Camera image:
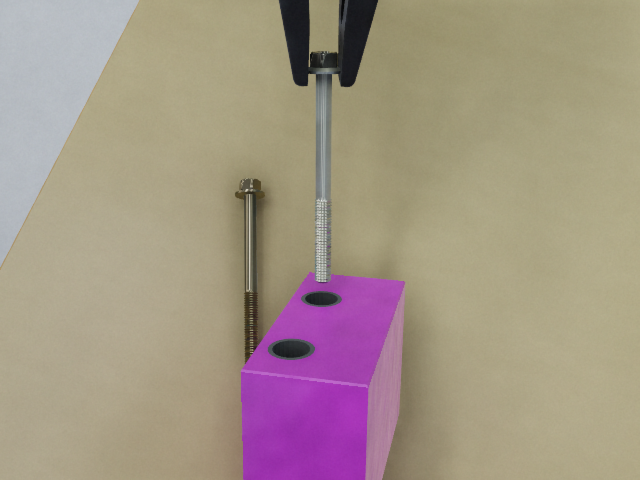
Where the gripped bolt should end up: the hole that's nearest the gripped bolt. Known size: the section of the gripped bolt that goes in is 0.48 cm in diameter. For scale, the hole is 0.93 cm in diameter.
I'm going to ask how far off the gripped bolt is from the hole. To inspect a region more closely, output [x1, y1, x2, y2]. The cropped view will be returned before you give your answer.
[250, 170, 430, 350]
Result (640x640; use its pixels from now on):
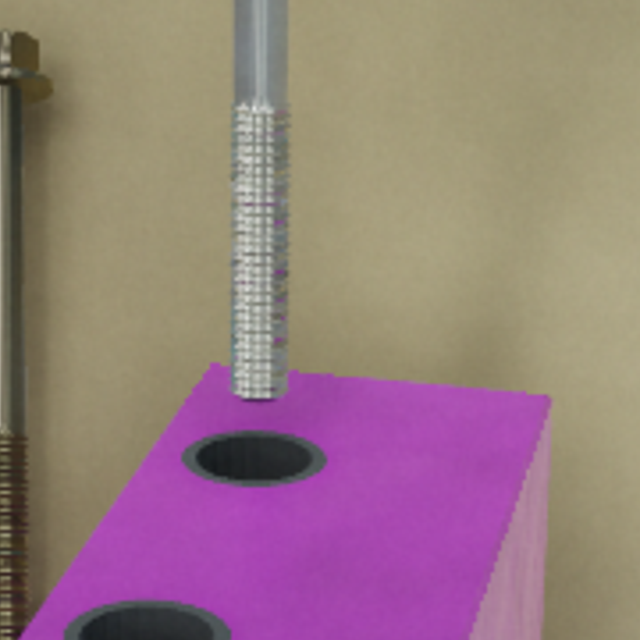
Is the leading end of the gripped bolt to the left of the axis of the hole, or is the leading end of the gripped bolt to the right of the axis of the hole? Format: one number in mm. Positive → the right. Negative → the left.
0.3
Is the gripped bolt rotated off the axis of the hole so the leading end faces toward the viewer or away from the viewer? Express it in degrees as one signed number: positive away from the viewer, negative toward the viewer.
-1
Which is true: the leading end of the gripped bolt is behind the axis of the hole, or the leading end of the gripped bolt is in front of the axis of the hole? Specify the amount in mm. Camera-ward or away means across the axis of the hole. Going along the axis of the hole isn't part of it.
behind, 3.6 mm
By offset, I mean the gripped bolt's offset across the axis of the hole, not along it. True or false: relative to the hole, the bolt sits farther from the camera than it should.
True
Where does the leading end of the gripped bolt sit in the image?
(258, 396)
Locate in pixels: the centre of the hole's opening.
(254, 458)
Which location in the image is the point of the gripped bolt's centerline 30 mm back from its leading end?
(260, 30)
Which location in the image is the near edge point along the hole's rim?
(253, 481)
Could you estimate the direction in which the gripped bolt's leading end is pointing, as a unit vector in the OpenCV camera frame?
[0.00, 0.96, 0.30]
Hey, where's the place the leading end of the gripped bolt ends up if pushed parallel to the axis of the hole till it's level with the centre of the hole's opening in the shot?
(258, 440)
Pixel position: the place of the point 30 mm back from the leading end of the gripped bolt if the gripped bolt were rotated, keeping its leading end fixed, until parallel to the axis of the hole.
(263, 32)
